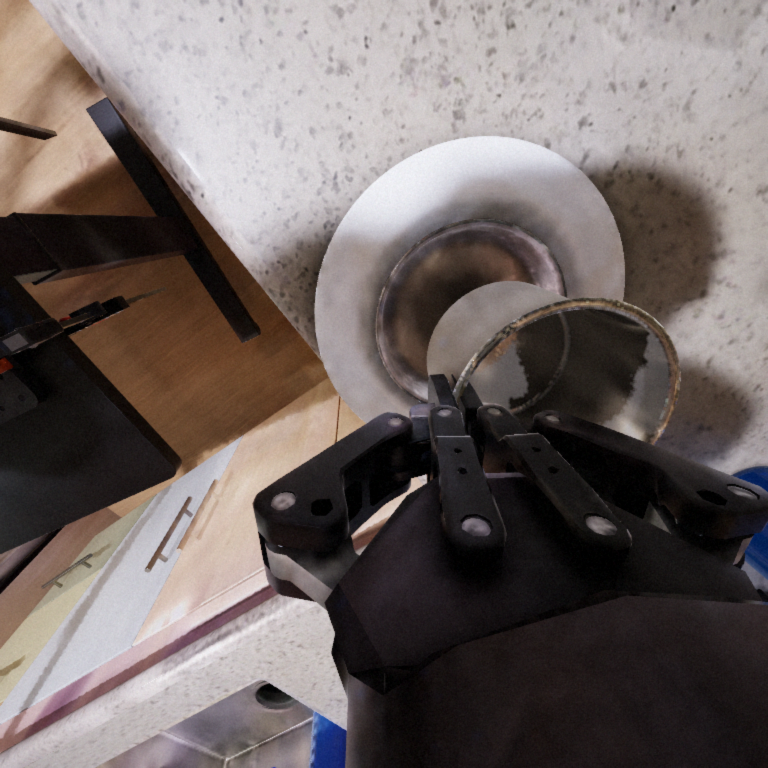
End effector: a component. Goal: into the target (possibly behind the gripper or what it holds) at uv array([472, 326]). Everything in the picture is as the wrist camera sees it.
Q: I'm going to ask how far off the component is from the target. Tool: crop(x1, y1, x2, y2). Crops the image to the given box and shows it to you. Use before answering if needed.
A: crop(270, 110, 690, 530)
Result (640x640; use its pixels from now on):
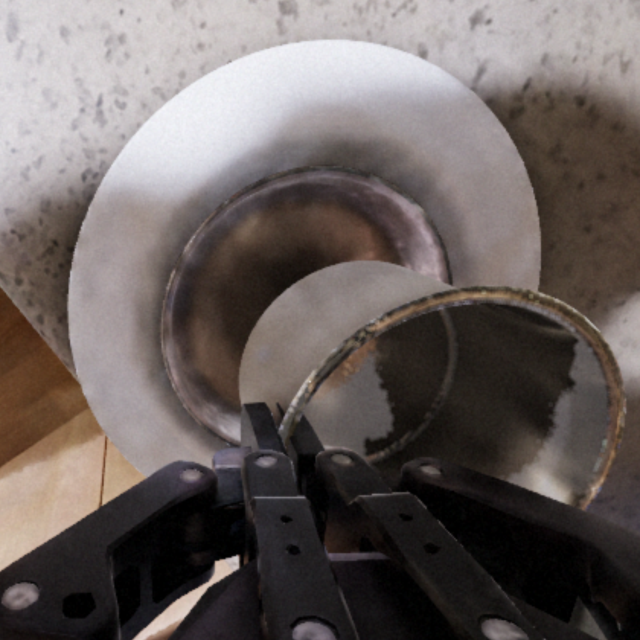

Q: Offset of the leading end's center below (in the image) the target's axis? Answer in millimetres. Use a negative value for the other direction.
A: 12

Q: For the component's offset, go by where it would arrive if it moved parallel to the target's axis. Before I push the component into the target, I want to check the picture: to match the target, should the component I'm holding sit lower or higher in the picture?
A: higher
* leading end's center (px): [346, 373]
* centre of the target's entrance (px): [308, 329]
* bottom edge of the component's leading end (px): [333, 467]
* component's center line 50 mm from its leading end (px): [400, 423]
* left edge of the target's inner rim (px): [165, 332]
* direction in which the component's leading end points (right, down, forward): [-0.06, -0.41, 0.91]
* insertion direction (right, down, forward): [-0.08, -0.41, 0.91]
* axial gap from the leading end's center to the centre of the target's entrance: 24 mm
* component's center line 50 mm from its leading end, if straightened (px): [402, 423]
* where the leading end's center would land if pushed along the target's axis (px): [326, 355]
